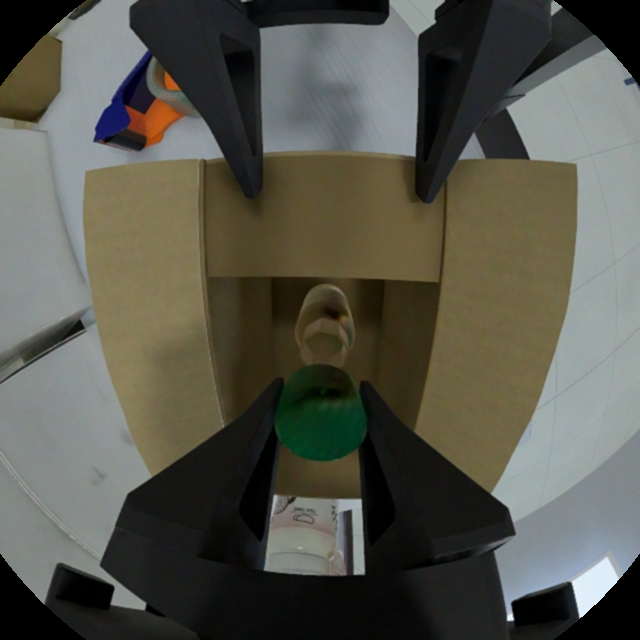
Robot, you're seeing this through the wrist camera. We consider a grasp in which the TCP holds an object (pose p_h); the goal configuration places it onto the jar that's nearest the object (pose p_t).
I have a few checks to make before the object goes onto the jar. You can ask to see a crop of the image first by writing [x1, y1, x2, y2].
[250, 300, 420, 470]
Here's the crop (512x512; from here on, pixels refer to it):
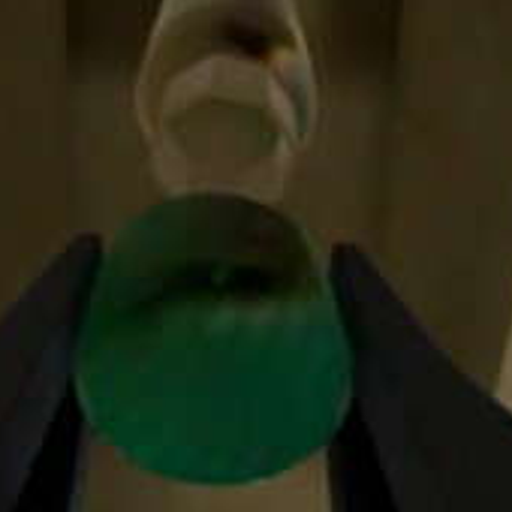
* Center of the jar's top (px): (222, 159)
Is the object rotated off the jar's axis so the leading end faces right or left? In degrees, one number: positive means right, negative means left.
-1
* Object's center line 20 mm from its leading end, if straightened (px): (205, 396)
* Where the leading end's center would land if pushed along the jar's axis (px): (223, 179)
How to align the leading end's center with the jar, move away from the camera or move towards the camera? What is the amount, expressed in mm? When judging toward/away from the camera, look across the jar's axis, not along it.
Towards, 3.8 mm
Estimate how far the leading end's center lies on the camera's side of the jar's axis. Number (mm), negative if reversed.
-3.8
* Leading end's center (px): (213, 299)
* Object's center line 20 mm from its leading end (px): (210, 378)
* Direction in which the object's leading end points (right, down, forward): [0.02, -0.19, 0.98]
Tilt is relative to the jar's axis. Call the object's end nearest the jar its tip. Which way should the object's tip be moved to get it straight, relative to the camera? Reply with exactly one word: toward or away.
toward
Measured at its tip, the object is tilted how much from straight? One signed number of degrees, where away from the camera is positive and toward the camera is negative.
+8°
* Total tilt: 8 degrees
